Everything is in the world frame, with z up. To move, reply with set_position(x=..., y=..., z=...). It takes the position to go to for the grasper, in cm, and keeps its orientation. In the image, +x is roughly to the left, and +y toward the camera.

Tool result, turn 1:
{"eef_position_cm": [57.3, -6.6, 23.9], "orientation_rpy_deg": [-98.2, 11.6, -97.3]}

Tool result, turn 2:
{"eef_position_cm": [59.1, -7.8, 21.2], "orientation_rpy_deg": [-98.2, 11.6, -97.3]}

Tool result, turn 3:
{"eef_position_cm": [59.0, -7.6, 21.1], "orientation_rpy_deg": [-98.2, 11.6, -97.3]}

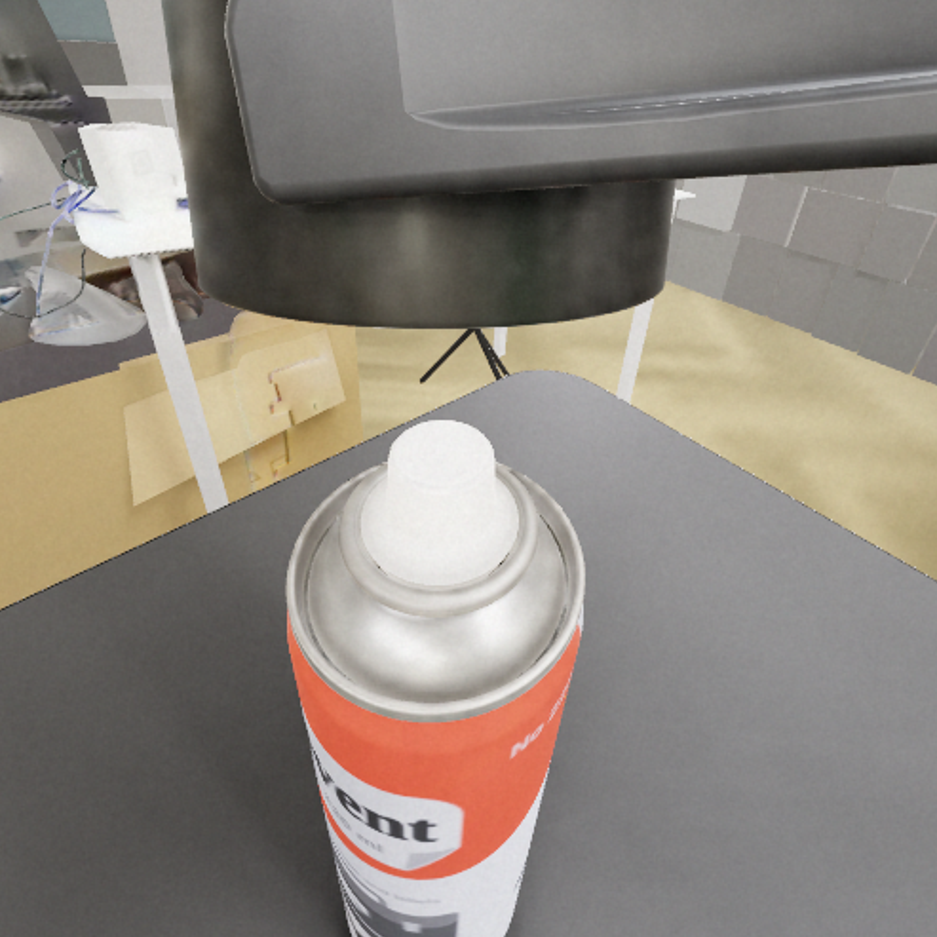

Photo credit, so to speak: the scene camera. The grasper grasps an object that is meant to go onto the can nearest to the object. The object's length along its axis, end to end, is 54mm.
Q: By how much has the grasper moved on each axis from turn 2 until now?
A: [-0.1, 0.2, -0.1]
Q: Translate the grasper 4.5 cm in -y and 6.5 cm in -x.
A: set_position(x=52.5, y=-12.1, z=21.1)
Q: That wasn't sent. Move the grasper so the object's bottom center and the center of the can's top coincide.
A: set_position(x=58.9, y=-7.7, z=18.1)
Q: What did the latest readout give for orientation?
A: [-98.2, 11.6, -97.3]
